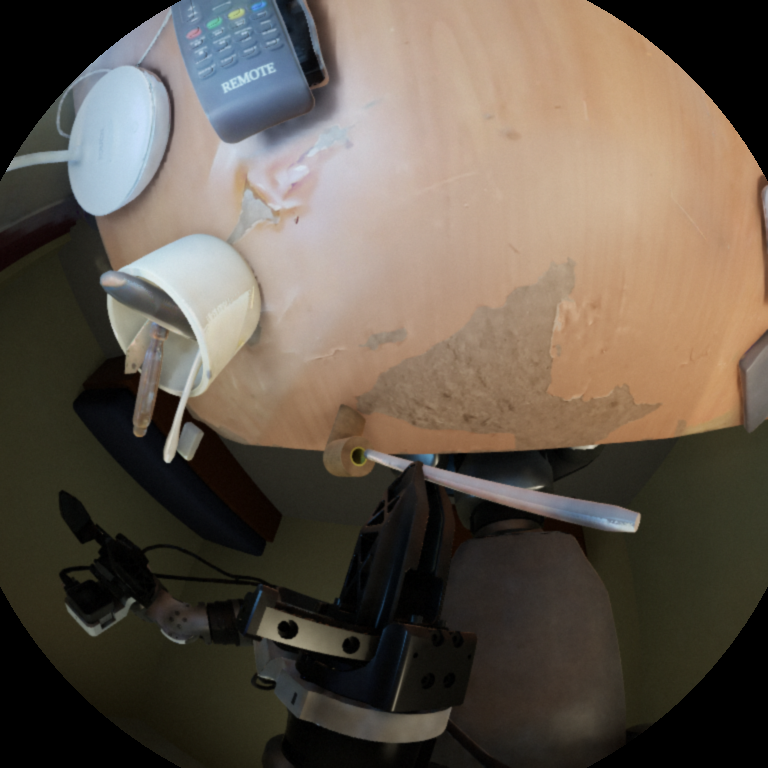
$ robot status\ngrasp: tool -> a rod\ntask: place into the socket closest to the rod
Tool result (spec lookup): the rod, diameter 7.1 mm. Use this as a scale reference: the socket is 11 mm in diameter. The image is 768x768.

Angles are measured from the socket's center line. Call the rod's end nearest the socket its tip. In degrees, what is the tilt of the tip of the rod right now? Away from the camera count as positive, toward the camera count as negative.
+11°
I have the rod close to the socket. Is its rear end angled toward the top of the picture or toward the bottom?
Bottom
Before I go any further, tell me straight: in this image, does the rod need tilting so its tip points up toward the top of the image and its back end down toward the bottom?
No
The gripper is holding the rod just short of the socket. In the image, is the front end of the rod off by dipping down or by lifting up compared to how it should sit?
up
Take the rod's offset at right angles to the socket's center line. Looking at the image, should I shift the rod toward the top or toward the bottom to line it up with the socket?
Shift it toward the bottom of the image.
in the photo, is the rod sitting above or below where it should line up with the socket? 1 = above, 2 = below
1
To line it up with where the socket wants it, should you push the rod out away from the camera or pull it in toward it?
Pull in
